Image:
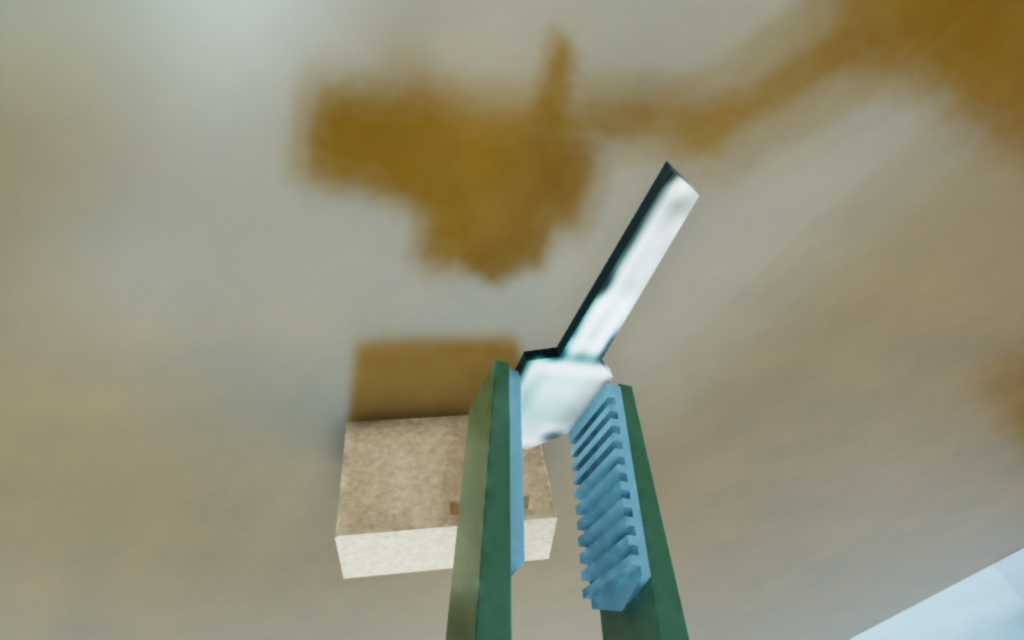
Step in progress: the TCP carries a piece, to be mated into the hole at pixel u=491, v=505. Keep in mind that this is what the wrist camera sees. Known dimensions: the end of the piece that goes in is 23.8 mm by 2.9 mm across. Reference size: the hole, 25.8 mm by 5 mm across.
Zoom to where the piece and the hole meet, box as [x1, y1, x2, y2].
[230, 140, 710, 620]
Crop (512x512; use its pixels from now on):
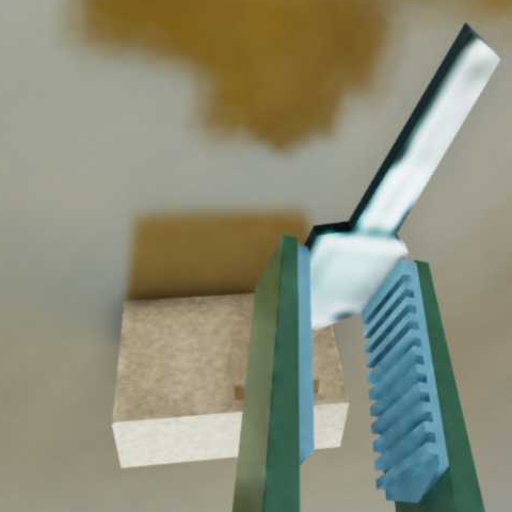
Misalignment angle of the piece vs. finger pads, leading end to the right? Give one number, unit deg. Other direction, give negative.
0.4
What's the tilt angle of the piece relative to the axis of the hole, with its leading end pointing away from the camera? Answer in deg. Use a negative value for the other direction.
4.4
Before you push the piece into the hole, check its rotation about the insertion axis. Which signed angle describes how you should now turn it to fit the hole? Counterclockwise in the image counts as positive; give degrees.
-3.1°
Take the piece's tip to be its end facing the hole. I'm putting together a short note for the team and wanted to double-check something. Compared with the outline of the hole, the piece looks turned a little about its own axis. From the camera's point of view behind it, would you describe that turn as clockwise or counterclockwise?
Counterclockwise
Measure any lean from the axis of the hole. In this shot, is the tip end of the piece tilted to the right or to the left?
It's tilted to the left.
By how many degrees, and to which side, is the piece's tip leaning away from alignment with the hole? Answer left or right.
14.2 degrees, left
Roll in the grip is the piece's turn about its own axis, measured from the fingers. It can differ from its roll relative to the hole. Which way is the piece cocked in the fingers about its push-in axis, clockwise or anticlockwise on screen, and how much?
anticlockwise, 8.1°
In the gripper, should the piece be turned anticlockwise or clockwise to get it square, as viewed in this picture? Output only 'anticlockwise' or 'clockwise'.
clockwise
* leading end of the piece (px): [309, 325]
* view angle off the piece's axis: 38.1°
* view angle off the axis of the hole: 33.9°
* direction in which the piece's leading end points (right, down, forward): [-0.31, 0.68, 0.66]
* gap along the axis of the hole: 30.6 mm
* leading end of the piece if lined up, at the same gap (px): [284, 322]
